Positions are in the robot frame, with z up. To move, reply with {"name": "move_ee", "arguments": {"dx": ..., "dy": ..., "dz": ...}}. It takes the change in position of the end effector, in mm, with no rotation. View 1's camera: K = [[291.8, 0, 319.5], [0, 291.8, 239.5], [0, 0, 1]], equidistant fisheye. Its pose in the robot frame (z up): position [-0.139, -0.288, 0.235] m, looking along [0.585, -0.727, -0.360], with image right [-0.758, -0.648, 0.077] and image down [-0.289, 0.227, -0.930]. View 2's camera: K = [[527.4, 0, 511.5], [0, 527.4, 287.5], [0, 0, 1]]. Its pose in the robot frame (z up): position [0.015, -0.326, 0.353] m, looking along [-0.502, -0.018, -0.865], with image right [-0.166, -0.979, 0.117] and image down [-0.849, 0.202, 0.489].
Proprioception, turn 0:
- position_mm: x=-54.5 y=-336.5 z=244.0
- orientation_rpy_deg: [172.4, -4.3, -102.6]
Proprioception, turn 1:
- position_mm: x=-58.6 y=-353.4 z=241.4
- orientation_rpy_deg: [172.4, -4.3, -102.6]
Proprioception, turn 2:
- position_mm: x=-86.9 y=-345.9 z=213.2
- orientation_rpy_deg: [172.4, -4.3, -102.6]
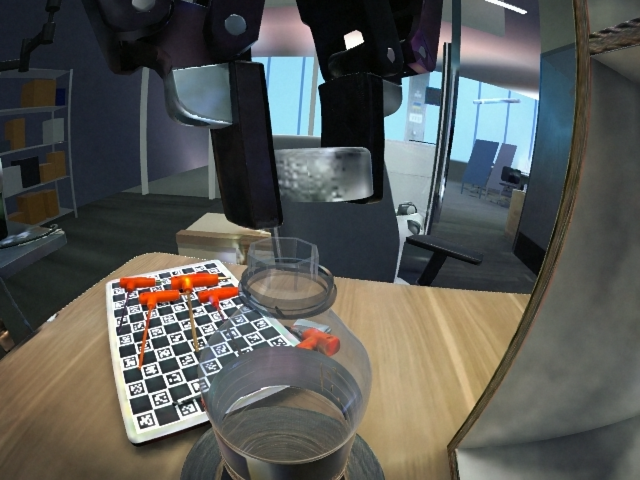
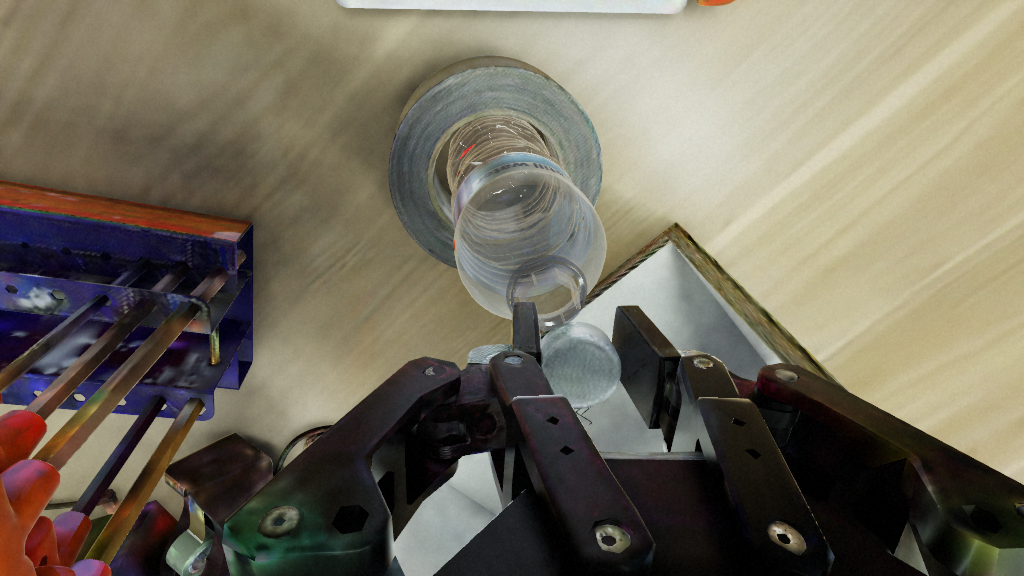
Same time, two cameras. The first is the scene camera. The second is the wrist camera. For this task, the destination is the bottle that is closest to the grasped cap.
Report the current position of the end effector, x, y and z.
x=-86.9 y=-345.9 z=213.2

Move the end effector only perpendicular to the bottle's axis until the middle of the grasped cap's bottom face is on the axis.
{"name": "move_ee", "arguments": {"dx": 9.8, "dy": 3.2, "dz": 0.0}}

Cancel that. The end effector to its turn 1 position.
{"name": "move_ee", "arguments": {"dx": 28.3, "dy": -7.5, "dz": 28.2}}
